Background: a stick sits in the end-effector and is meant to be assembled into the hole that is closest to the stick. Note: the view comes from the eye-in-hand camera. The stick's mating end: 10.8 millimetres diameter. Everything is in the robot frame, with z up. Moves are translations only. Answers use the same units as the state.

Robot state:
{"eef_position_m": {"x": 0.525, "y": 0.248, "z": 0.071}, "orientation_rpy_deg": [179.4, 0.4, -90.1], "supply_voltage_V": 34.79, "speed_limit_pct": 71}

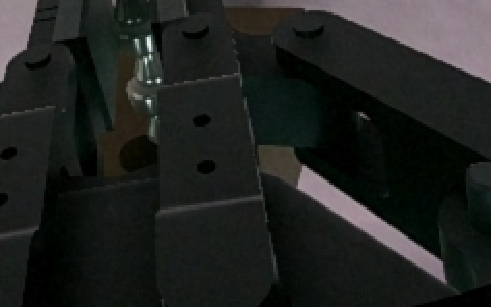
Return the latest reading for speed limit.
71%
